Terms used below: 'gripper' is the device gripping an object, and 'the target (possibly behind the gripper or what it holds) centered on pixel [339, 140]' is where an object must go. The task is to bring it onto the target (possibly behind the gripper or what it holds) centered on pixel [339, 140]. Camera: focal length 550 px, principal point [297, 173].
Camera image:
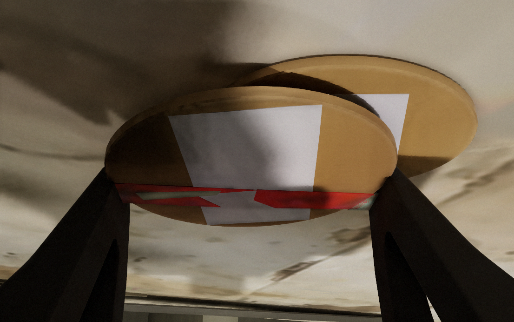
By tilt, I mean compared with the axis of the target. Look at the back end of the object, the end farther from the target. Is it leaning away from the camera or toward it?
Toward it
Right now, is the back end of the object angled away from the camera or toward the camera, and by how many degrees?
Toward the camera, 4 degrees
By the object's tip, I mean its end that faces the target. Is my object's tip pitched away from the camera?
Yes.
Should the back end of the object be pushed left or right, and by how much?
Left, 5°
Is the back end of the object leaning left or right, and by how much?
Right, 5°
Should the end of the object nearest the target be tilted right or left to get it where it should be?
right
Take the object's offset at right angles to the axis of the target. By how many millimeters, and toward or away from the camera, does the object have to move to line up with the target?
4 mm away from the camera.
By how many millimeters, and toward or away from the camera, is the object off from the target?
4 mm toward the camera.
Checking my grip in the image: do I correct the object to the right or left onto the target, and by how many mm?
Right, 17 mm
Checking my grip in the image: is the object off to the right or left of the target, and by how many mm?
Left, 17 mm
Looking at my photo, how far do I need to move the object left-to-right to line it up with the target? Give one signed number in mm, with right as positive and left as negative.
+17 mm
